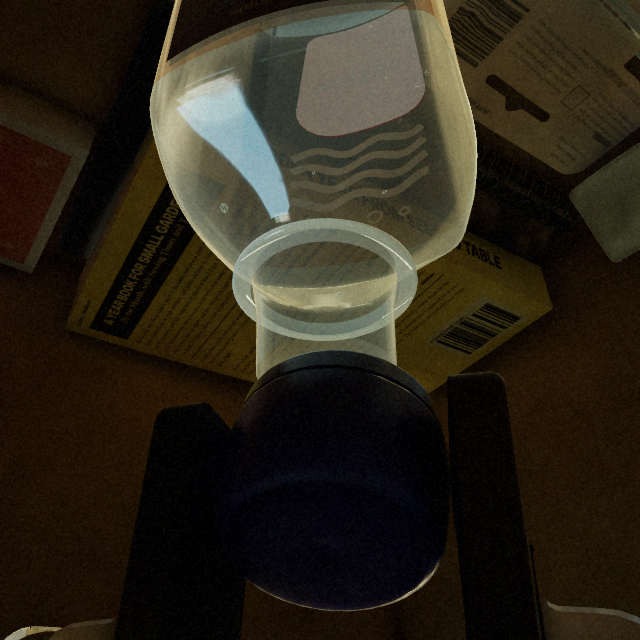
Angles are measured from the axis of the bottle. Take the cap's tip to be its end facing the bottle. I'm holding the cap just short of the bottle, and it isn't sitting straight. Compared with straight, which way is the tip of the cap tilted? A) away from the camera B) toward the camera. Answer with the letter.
A
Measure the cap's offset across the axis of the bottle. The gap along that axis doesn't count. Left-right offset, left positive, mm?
-2.0 mm
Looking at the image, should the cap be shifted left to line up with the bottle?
Yes
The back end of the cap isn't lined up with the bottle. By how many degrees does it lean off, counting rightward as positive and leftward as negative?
-6°
